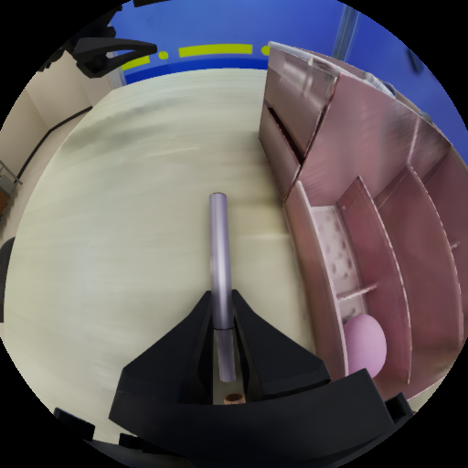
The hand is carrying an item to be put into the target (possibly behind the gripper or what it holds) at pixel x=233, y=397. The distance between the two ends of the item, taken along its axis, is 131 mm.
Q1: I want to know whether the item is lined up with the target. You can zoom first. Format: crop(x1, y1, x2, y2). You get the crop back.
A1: crop(180, 320, 280, 420)
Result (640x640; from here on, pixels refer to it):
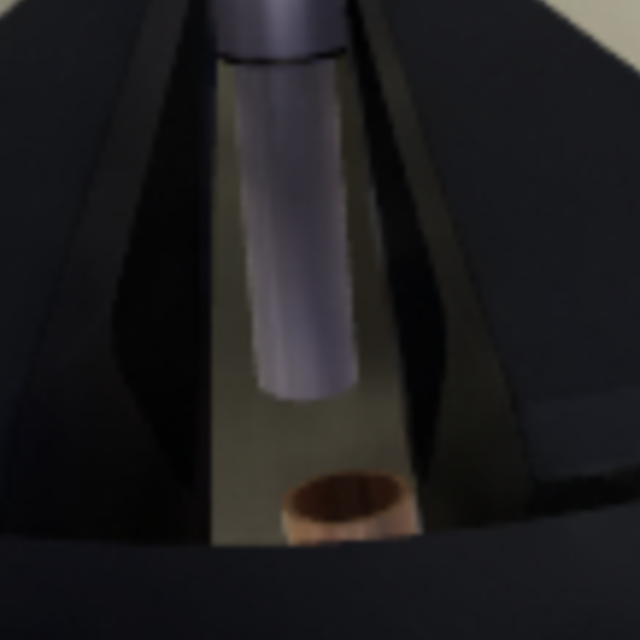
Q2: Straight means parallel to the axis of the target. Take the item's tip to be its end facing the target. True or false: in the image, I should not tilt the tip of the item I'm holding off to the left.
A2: True
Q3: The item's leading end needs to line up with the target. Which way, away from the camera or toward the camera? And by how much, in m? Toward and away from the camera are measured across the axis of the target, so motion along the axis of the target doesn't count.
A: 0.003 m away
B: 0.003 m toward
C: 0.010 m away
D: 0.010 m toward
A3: B
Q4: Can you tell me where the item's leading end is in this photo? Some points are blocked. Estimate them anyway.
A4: x=307, y=379
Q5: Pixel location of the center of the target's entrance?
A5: x=346, y=496
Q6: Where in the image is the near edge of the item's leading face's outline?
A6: x=310, y=400
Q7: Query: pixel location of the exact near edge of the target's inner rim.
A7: x=351, y=521
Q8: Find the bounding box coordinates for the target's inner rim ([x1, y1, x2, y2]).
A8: [290, 472, 401, 522]
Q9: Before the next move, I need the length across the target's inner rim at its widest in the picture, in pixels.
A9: 112 px
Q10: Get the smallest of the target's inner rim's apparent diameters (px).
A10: 47 px
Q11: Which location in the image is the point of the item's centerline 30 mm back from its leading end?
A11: x=286, y=120
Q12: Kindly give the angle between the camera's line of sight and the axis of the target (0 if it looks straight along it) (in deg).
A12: 61°
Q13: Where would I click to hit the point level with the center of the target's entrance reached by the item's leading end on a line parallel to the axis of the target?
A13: x=326, y=485
